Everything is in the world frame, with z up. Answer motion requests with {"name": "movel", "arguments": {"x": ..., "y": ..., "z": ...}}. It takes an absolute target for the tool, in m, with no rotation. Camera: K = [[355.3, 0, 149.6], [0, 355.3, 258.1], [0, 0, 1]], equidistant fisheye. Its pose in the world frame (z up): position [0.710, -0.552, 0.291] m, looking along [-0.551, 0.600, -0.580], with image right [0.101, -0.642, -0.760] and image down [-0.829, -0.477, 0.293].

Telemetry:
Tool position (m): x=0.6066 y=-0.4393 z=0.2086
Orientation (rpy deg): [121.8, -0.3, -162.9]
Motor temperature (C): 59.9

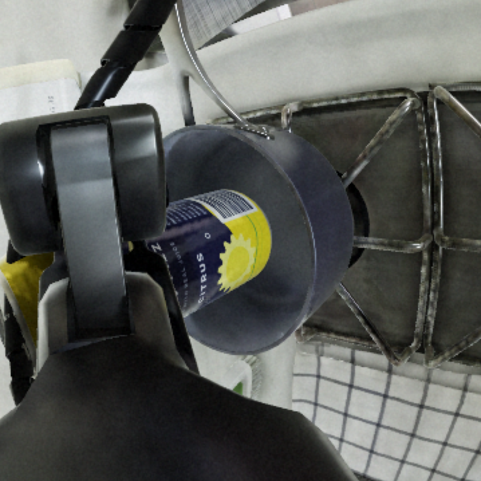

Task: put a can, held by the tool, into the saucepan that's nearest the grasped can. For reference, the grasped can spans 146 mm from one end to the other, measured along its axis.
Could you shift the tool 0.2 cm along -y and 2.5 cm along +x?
{"name": "movel", "arguments": {"x": 0.6316, "y": -0.4413, "z": 0.2086}}

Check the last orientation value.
[121.8, -0.3, -162.9]
